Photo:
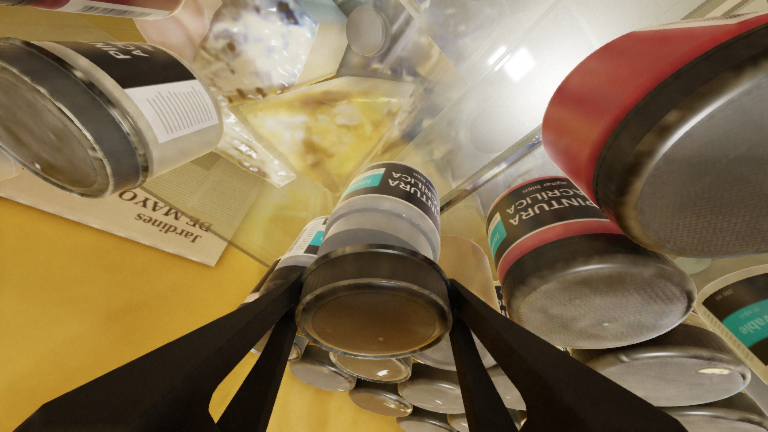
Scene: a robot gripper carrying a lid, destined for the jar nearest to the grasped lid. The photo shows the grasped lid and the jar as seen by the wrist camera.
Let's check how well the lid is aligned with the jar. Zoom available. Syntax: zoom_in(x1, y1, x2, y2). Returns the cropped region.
zoom_in(280, 160, 500, 380)
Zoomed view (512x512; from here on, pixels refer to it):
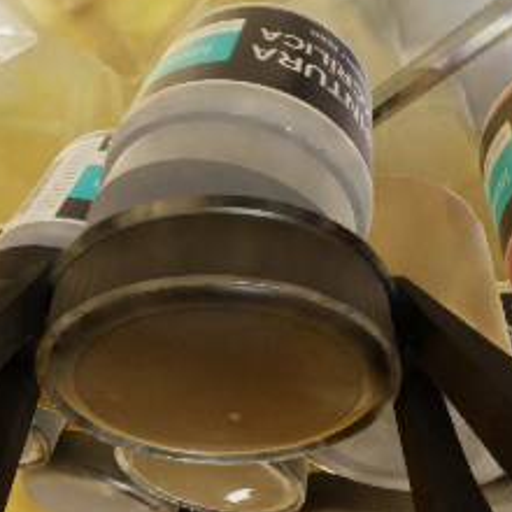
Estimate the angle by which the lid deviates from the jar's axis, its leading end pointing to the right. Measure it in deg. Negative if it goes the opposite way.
-10
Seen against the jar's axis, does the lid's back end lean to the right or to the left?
Right
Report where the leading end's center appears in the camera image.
(222, 317)
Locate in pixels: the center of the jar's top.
(215, 265)
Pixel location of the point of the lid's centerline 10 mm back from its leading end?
(220, 363)
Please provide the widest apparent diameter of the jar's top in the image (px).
276 px
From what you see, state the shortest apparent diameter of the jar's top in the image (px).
176 px
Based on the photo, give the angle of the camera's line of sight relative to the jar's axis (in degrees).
52 deg
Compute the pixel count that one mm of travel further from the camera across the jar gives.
2.8
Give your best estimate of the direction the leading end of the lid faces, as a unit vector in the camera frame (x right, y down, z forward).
[0.01, -0.61, 0.79]
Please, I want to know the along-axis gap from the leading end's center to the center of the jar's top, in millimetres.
11.7 mm
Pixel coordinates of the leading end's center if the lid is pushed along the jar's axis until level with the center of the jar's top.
(233, 272)
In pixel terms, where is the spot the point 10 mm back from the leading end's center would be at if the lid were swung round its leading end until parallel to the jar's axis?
(211, 361)
